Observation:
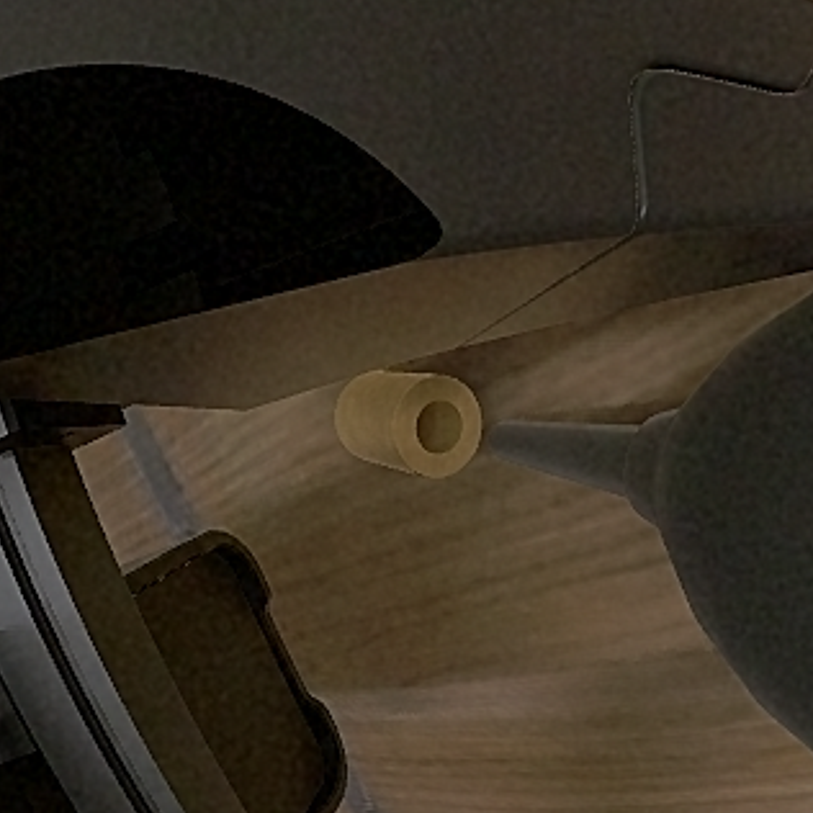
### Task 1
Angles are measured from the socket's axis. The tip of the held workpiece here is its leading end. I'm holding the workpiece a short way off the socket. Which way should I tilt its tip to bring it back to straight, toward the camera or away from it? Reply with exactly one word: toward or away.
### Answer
toward

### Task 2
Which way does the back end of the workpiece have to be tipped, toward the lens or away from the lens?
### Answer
Away from the lens

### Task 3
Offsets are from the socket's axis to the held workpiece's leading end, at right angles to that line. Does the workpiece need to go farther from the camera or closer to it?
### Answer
Closer to the camera, by 5.5 mm.
